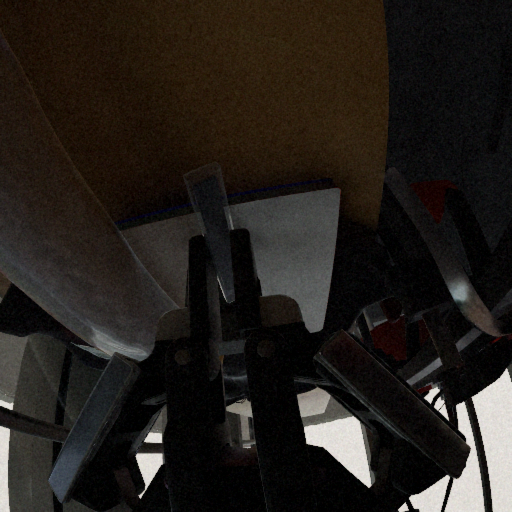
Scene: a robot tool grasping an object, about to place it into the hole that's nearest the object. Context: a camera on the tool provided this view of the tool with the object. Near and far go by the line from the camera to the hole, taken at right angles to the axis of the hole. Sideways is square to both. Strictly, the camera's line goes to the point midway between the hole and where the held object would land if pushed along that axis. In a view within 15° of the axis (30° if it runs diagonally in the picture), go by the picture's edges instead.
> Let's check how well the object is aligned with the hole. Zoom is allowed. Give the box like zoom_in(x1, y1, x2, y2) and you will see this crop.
zoom_in(200, 220, 310, 330)
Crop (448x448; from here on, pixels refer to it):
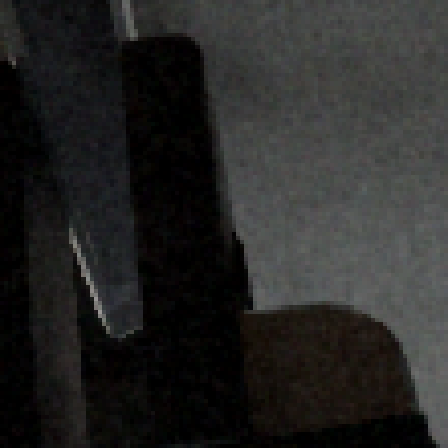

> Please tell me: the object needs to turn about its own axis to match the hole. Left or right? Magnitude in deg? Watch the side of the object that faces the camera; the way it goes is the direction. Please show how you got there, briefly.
Across its leading end, its midline runs from (108, 332) to (190, 286)
Matched to the hole, that would run from (102, 315) to (197, 303)
So it's rolled about 27° right
=> left, 27 degrees

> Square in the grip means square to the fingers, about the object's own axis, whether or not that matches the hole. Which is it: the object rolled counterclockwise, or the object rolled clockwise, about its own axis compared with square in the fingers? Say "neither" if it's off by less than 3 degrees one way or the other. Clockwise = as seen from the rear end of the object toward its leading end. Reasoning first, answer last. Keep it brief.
Across its leading end, its midline runs from (108, 332) to (190, 286)
Square in the fingers, that would run from (102, 315) to (197, 302)
So it's rolled about 26° counterclockwise
=> counterclockwise

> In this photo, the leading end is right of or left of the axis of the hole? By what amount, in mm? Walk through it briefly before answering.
Leading end at (149, 309), hole at (112, 342)
Gap along the axis ≈ 6.3 mm
Pushed straight in, it lands at (161, 334)
Its miss has a component of 47.7 px right
Scale that way ≈ 7.9 px/mm
Offset = 47.7 / 7.9 = 6.0 mm
=> right, 6.0 mm

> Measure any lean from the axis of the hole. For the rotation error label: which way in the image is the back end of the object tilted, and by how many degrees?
Right, 5°

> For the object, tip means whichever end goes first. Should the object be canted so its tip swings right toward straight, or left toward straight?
Right

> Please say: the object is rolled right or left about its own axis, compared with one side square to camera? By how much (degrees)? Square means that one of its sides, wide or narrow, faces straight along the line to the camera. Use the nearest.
right, 16 degrees
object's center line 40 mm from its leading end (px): (79, 69)
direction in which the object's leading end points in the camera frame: [0.10, 0.67, 0.74]
